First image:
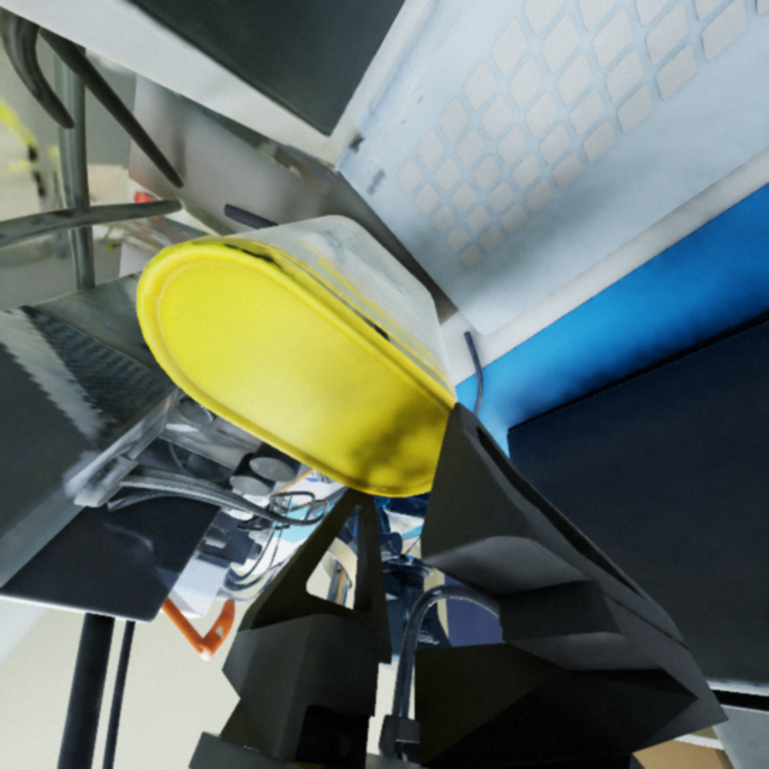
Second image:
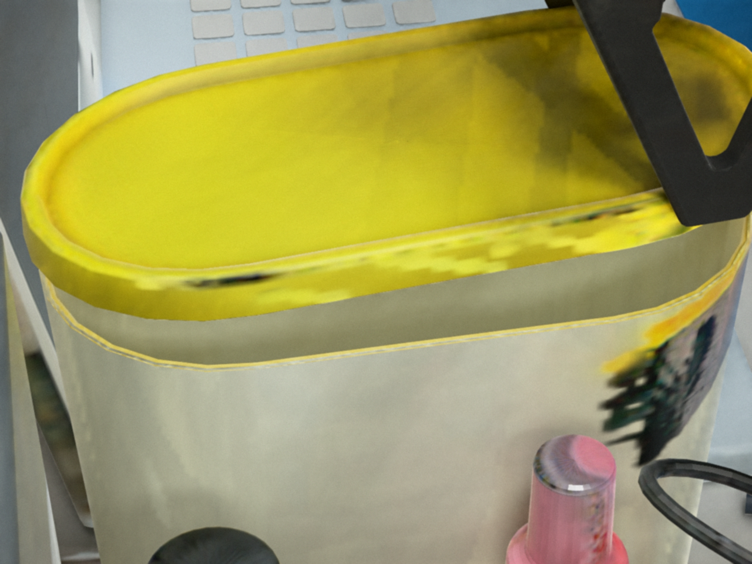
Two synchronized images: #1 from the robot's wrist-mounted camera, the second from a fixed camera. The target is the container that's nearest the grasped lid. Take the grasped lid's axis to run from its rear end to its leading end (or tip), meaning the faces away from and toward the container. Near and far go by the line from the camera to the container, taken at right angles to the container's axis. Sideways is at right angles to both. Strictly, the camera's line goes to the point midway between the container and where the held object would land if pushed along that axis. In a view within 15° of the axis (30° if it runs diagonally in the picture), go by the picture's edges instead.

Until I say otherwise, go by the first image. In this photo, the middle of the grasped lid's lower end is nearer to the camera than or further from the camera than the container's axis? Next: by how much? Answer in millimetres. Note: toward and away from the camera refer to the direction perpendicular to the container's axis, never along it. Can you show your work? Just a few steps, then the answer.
The first image: leading end at (326, 395), container at (334, 375)
The second image: leading end at (403, 171), container at (399, 224)
Let g be the gap along the axis, d the offset away from the first image's camera, and s the offset to the right in the first image
s ≈ 0.4 mm
In the first image it looks 11.0 mm out along the axis: 0.67 g + 0.75 d = 11.0
In the second image it looks 11.4 mm out along the axis: 0.78 g - 0.56 d + 0.26 s = 11.4
Solving: g = 15.2 mm, d = 1.1 mm
=> further, 1.1 mm
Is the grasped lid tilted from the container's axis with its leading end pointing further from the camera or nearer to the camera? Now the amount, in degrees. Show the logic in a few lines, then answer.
Leading end at (326, 395)
10 mm back along its center line: (319, 407)
If it were straight, that would be at (320, 409)
The difference has a component of 1.3 px nearer to the camera
At about 1.38 px/mm, that's 1.3 / 1.38 = 0.9 mm
Its rear end leans asin(0.9 / 10) = 5° that way, so its leading end points further from the camera
=> further, 5°
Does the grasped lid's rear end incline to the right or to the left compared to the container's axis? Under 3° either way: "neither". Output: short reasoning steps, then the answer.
Leading end at (326, 395)
10 mm back along its center line: (319, 407)
If it were straight, that would be at (320, 409)
The difference has a component of 0.8 px to the left
At about 2.15 px/mm, that's 0.8 / 2.15 = 0.4 mm
Its rear end leans asin(0.4 / 10) = 2° that way, so its leading end points to the right
=> neither
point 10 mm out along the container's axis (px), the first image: (328, 386)
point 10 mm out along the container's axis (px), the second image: (399, 188)
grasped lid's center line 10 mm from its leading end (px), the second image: (399, 132)
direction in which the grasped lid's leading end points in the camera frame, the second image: [0.08, 0.81, 0.59]
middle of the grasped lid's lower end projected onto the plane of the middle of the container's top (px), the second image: (403, 226)
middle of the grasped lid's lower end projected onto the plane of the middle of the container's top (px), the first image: (334, 376)
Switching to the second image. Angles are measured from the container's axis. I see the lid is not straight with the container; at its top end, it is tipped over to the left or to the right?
It is tipped to the left.
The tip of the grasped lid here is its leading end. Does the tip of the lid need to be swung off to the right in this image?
No.
